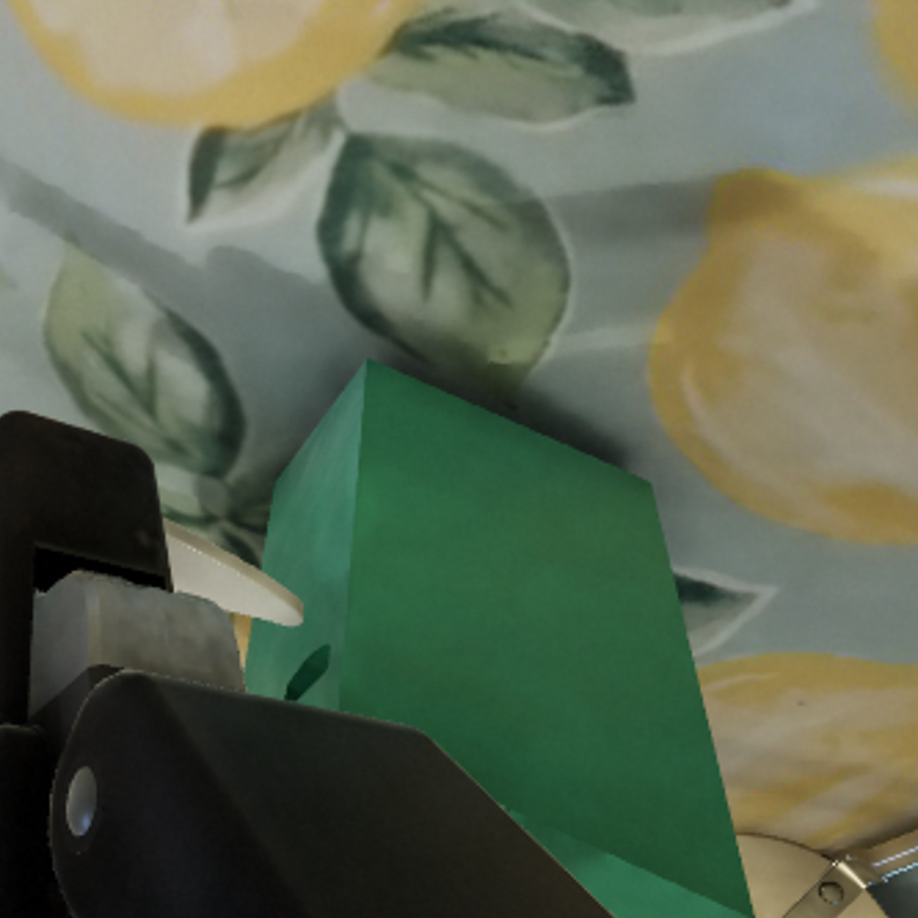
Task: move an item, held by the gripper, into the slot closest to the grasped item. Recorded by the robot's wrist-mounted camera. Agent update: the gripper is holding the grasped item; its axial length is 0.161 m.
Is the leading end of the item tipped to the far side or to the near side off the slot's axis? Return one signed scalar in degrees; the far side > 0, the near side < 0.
11
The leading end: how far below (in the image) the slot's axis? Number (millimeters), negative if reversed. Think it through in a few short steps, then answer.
Leading end at [299, 615], slot at [306, 674]
Gap along the axis ≈ 5.3 mm
Pushed straight in, it lands at [335, 631]
Its miss has a component of 50.9 px toward the top of the picture
Scale that way ≈ 7.62 px/mm
Offset = 50.9 / 7.62 = 6.7 mm
=> -6.7
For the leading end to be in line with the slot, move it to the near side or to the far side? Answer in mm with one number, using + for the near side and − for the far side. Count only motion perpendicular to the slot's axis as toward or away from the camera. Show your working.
Leading end at [299, 615], slot at [306, 674]
Gap along the axis ≈ 5.3 mm
Pushed straight in, it lands at [335, 631]
Its miss has a component of 14.7 px to the near side
Scale that way ≈ 2.51 px/mm
Offset = 14.7 / 2.51 = 5.9 mm
=> -5.9
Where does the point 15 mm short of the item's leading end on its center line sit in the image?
[205, 571]
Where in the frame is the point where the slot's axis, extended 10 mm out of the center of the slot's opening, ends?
[241, 644]
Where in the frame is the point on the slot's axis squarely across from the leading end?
[271, 658]
